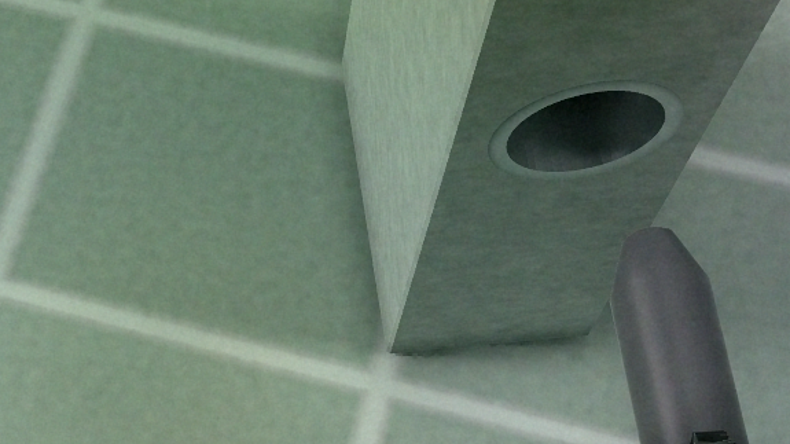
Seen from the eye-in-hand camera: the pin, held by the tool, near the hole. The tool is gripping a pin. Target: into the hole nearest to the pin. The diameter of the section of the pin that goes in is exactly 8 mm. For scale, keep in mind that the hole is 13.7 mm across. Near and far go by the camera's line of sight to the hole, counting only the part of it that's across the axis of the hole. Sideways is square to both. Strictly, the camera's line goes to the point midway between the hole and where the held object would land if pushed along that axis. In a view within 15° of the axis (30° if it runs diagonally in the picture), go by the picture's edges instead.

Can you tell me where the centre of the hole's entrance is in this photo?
(585, 133)
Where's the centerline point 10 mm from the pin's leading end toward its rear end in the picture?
(672, 347)
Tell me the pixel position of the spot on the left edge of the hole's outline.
(507, 152)
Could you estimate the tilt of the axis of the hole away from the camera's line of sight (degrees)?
62
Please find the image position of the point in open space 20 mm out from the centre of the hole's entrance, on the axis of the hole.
(630, 341)
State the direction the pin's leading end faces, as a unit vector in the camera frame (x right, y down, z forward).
[-0.09, -0.93, 0.36]
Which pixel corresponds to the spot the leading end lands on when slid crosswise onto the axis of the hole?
(613, 261)
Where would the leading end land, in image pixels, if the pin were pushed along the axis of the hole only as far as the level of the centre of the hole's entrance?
(617, 105)
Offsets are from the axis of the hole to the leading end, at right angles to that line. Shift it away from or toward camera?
Away
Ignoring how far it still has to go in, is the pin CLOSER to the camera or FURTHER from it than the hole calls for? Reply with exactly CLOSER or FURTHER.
CLOSER
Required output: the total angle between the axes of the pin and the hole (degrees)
1
